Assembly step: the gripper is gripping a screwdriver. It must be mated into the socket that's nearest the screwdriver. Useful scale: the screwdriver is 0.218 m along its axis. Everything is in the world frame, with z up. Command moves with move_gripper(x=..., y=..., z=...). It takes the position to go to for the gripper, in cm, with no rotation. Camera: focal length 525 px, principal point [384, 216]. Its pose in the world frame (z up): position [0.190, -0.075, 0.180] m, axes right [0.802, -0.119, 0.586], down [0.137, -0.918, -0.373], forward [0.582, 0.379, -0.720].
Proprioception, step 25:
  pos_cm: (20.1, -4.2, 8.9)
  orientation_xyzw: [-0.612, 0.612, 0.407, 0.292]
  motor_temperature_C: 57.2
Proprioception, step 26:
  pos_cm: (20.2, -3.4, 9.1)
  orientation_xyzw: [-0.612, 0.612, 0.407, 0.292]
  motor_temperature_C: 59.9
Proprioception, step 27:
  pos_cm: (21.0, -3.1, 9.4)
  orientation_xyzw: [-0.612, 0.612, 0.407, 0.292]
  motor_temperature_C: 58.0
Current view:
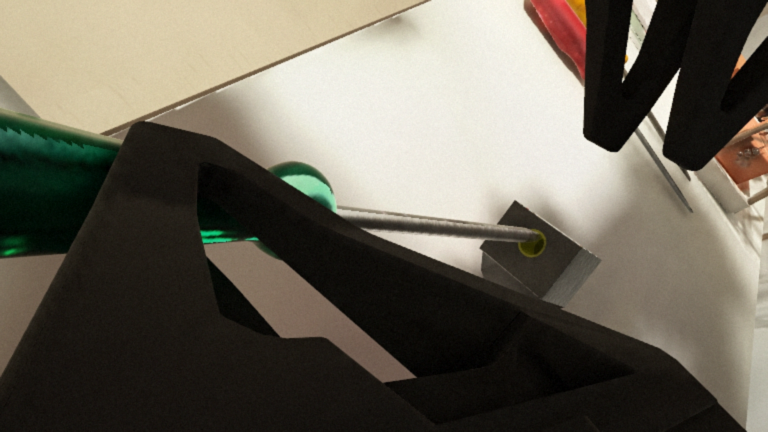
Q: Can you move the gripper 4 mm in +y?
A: move_gripper(x=21.0, y=-2.7, z=9.4)
